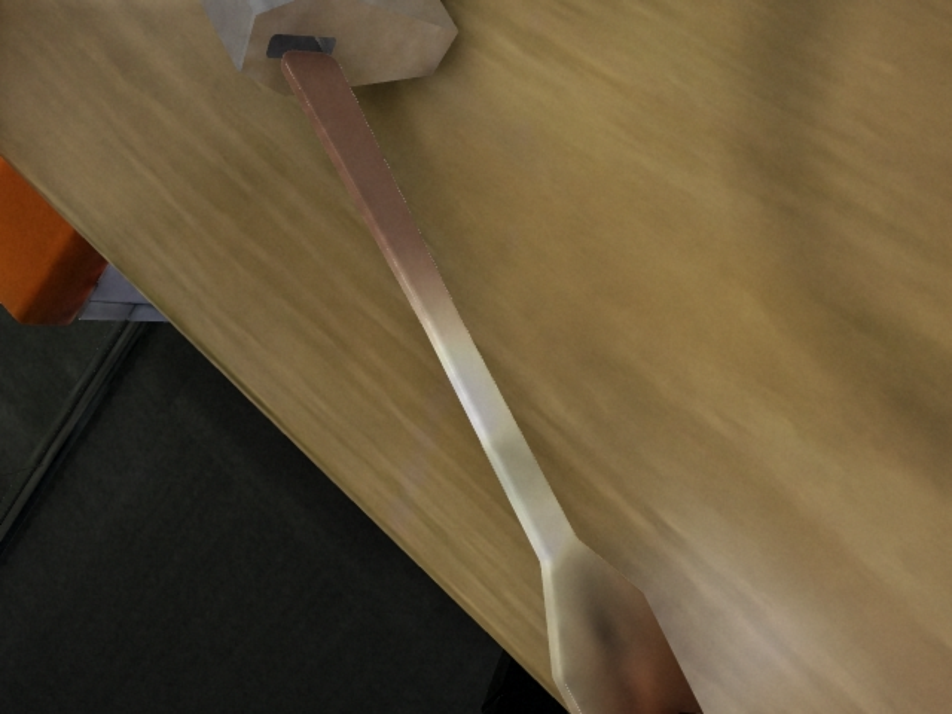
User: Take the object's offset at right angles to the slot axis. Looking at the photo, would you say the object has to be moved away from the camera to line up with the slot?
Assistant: Yes
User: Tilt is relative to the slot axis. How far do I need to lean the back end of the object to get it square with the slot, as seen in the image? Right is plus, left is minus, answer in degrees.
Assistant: 2.3°
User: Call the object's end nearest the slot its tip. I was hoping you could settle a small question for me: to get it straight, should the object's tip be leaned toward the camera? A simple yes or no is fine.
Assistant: Yes
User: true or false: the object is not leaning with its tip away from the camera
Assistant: false
